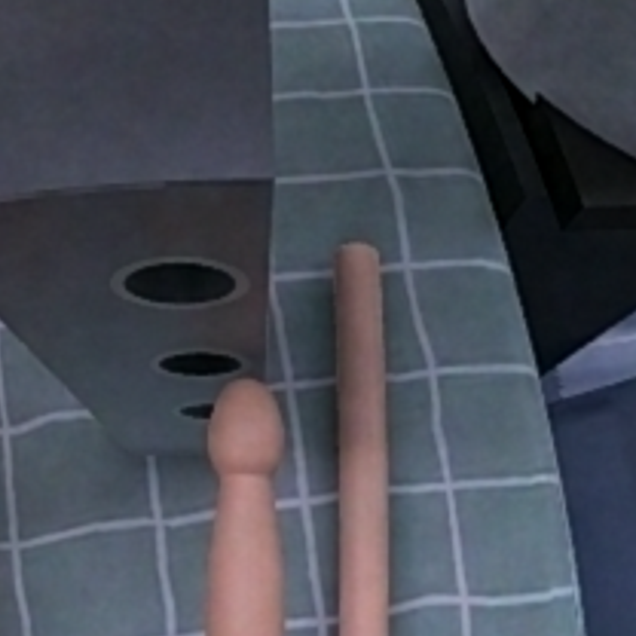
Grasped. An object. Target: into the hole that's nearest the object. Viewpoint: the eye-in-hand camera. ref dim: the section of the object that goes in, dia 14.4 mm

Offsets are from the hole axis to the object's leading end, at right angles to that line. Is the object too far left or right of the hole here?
right
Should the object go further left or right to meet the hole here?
left
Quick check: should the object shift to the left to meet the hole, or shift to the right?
It should shift to the left.
